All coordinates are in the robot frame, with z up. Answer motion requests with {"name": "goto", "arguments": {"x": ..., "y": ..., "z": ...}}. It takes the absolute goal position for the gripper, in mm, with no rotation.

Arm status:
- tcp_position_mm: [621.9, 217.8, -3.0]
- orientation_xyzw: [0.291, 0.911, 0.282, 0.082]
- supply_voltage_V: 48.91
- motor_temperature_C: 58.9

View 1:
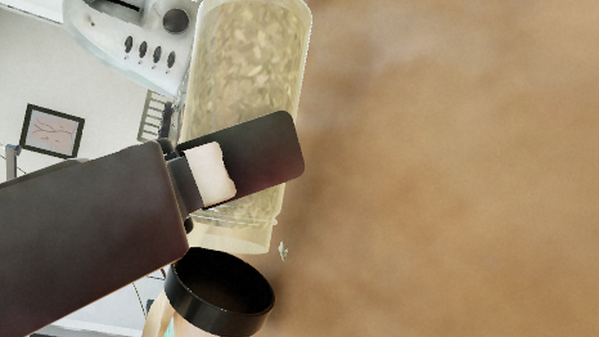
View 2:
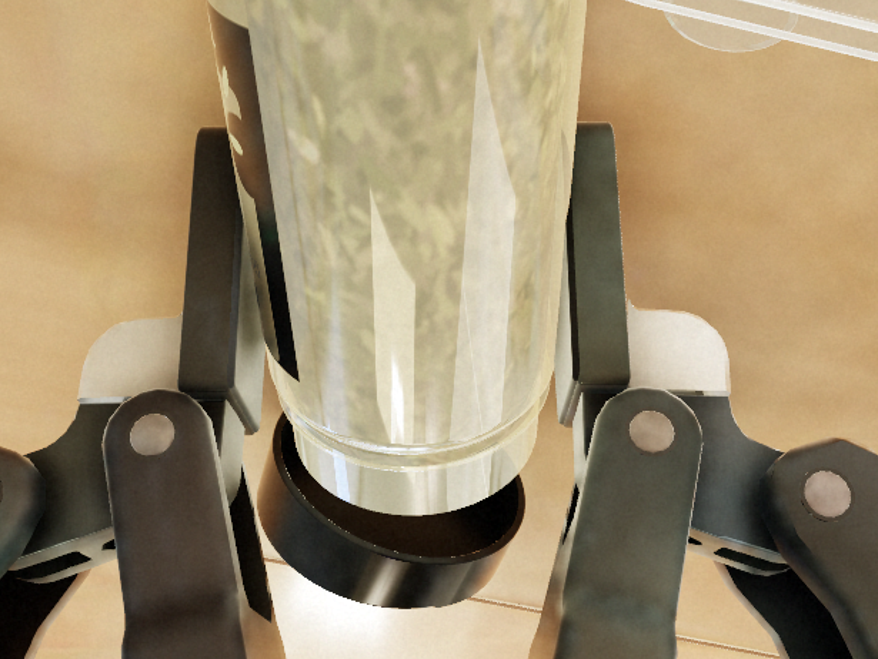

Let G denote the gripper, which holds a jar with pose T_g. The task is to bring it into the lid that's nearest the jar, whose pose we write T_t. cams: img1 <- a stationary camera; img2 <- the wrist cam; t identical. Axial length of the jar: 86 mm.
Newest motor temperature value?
58.9 C
